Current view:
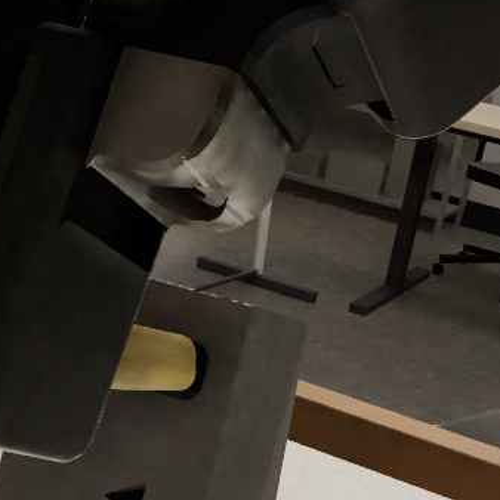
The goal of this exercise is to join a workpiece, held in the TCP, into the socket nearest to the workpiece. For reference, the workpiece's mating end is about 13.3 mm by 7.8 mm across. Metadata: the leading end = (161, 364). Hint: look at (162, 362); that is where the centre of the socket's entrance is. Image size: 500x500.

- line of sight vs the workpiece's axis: 28°
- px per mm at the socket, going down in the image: 6.7
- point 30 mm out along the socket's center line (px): (41, 346)
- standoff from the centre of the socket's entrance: 4.7 mm
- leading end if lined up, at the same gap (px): (147, 360)
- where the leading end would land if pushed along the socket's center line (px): (176, 366)
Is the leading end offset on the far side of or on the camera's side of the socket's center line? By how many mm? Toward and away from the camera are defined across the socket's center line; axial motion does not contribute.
camera's side, 2.5 mm
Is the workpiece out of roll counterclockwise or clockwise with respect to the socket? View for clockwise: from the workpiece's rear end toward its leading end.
counterclockwise
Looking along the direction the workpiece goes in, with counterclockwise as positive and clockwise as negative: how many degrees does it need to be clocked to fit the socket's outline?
-15°
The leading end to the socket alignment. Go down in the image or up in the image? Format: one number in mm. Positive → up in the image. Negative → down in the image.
0.2
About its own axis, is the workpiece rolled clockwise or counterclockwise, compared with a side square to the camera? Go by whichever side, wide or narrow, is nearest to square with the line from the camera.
counterclockwise
